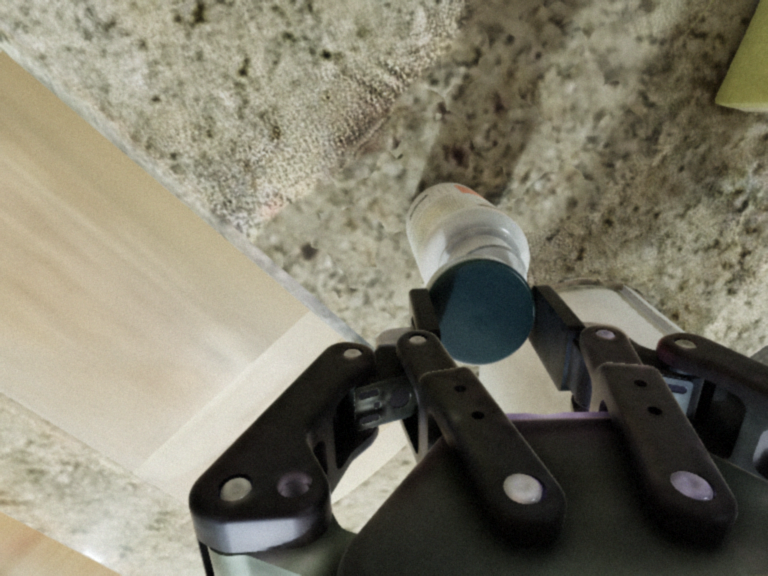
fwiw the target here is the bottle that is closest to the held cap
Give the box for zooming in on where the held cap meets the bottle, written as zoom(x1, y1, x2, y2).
zoom(380, 200, 560, 380)
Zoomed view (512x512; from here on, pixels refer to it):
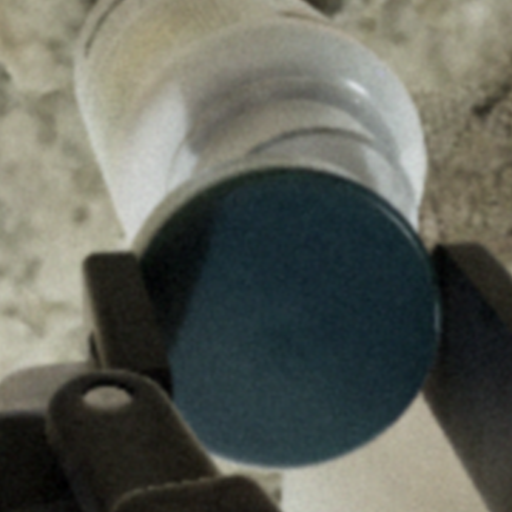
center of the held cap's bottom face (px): [267, 298]
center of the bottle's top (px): [310, 231]
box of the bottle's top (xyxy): [202, 126, 418, 329]
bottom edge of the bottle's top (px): [301, 330]
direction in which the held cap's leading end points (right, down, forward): [0.03, -0.22, 0.97]
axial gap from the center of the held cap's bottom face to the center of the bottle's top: 14.5 mm
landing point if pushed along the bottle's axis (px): [244, 258]

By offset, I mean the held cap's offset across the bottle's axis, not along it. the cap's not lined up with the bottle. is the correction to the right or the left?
to the right

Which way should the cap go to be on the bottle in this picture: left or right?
right

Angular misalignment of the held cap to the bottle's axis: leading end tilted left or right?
right

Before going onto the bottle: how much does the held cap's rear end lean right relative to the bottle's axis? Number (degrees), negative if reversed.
-5

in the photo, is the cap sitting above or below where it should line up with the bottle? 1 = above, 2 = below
2

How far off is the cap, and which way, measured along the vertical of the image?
4.2 mm toward the bottom

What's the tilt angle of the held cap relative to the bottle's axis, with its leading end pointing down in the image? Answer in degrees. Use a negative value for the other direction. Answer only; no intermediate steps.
9

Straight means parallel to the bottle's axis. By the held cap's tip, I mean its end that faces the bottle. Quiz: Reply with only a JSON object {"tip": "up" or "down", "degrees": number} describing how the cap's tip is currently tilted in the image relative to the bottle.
{"tip": "down", "degrees": 9}
